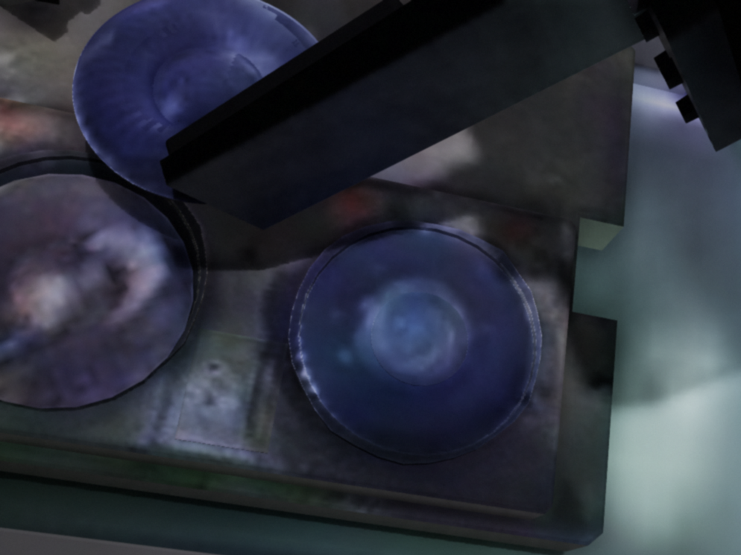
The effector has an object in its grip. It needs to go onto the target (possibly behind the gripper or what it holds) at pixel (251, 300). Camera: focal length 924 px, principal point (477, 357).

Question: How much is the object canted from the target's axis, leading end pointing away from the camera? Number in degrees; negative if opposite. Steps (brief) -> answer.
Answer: If it were straight, the object would be seen about 32° from end-on
It's seen about 37° from end-on
Its tail end leans 37 - 32 = 5° farther from the camera, so its leading end points closer to the camera
So: -5
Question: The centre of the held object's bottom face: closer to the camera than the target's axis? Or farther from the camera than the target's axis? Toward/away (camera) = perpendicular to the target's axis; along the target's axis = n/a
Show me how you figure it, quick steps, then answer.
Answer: Leading end at (210, 92), target at (251, 300)
Gap along the axis ≈ 19.4 mm
Pushed straight on, it lands at (214, 146)
Its miss has a component of 154.1 px farther from the camera
Scale that way ≈ 4.8 px/mm
Offset = 154.1 / 4.8 = 32.1 mm
So: farther
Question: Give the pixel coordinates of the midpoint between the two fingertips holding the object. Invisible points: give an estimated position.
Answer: (179, 60)
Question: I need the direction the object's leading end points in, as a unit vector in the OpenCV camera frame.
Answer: [-0.19, 0.37, 0.91]
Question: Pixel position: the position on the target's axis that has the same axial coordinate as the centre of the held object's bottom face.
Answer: (251, 261)
